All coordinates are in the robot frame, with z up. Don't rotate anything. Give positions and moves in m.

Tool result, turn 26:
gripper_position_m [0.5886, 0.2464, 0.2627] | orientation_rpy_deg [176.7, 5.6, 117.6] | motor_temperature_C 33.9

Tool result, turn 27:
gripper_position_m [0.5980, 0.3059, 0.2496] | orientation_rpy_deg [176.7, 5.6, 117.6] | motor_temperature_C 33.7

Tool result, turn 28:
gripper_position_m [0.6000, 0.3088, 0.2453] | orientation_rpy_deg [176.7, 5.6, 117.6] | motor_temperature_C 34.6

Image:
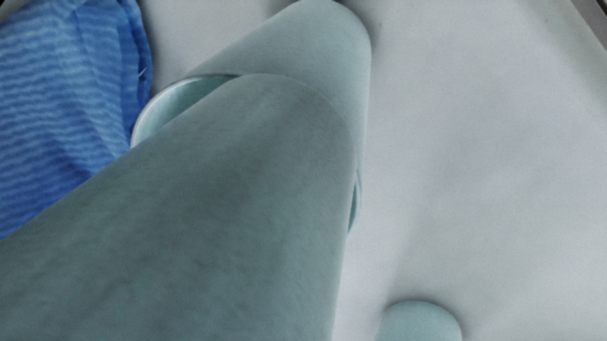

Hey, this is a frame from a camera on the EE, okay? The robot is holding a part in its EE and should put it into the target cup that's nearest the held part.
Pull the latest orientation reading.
[176.7, 5.6, 117.6]
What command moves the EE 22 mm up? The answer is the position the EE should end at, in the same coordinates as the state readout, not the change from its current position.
[0.6000, 0.3088, 0.2673]
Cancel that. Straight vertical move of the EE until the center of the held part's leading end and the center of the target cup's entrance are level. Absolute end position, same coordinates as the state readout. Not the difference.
[0.6000, 0.3088, 0.2407]
